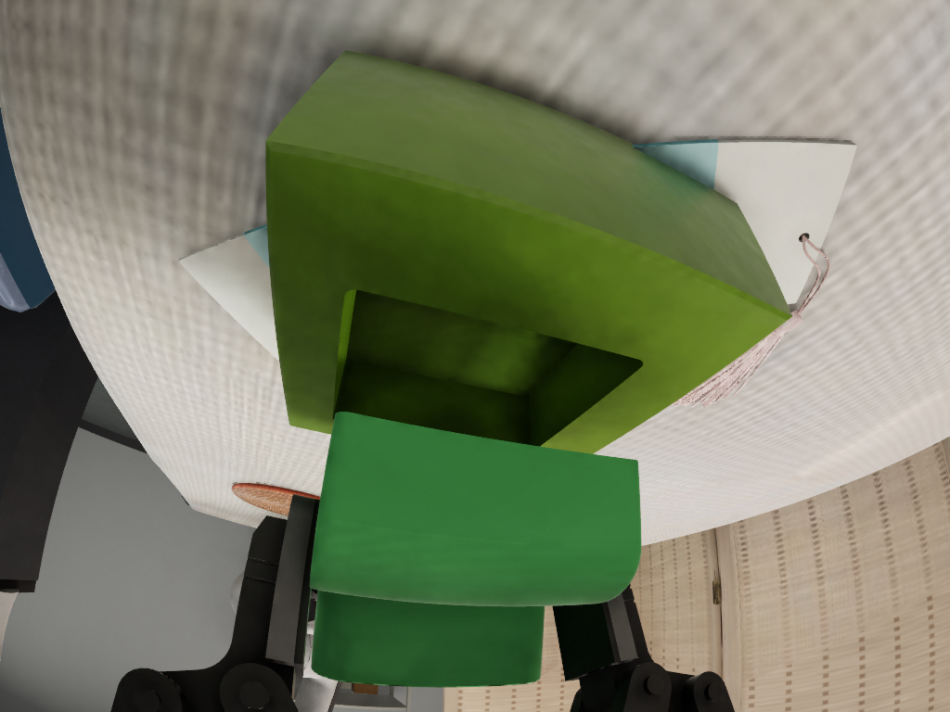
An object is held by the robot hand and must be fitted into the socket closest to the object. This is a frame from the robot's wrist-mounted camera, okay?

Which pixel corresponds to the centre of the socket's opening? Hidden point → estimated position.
(463,398)
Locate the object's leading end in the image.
(457,474)
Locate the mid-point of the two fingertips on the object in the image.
(450,540)
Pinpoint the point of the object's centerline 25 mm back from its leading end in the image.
(450,574)
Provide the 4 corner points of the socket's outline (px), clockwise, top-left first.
(345,287), (647,361), (527,455), (332,420)
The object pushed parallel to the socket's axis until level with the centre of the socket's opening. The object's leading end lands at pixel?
(462,407)
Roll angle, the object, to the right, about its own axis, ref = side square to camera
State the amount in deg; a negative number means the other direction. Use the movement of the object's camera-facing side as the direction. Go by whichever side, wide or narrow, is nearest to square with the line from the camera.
+17
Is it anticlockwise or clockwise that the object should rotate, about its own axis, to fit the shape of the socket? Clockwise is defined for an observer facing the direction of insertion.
Anticlockwise
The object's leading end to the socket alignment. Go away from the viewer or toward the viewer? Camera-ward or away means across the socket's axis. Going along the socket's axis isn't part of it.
Toward
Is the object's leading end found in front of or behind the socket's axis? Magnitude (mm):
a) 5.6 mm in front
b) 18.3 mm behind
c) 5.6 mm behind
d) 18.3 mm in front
c
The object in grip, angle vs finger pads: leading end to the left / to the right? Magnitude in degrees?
0°
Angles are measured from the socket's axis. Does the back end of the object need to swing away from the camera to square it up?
No
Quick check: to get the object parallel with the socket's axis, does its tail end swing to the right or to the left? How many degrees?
1° right
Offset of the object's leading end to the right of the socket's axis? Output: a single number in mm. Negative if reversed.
-0.2
